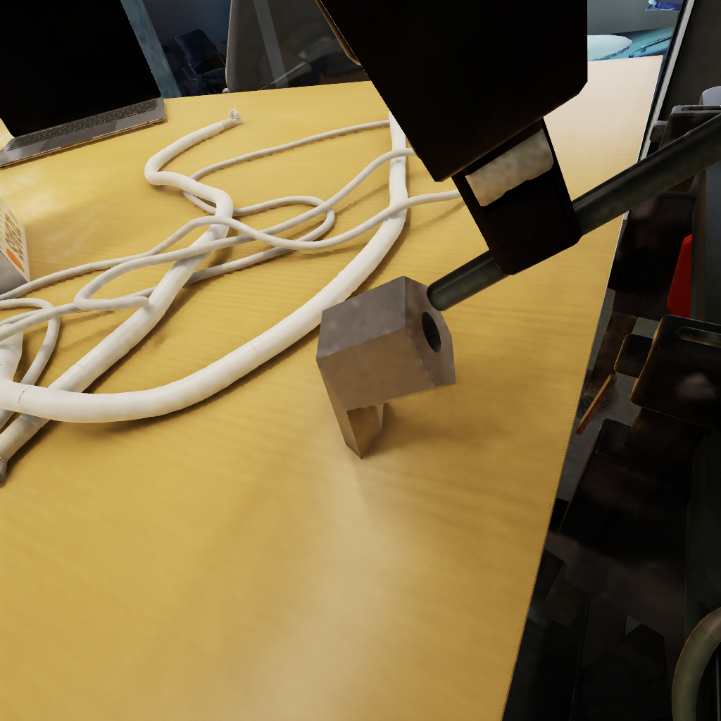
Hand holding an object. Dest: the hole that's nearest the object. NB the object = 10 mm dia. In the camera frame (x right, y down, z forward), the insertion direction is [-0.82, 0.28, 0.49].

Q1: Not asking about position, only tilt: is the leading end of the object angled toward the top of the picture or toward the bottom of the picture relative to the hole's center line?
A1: Down
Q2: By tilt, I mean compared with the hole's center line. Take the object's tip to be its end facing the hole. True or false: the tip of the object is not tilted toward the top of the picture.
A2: True
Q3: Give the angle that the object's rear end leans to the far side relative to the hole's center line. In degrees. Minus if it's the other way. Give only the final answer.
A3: 4
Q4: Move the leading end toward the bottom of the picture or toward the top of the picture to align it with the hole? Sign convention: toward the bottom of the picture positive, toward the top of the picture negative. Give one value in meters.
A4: 0.010
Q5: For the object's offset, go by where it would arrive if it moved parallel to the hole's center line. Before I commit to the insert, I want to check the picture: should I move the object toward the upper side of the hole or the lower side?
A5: Move it toward the lower side in the picture.
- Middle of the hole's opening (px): (431, 332)
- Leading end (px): (431, 301)
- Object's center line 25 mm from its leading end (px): (502, 260)
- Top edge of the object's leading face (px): (424, 289)
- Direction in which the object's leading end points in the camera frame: [-0.79, 0.43, 0.44]
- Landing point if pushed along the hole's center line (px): (421, 305)
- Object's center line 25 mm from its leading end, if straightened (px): (506, 272)
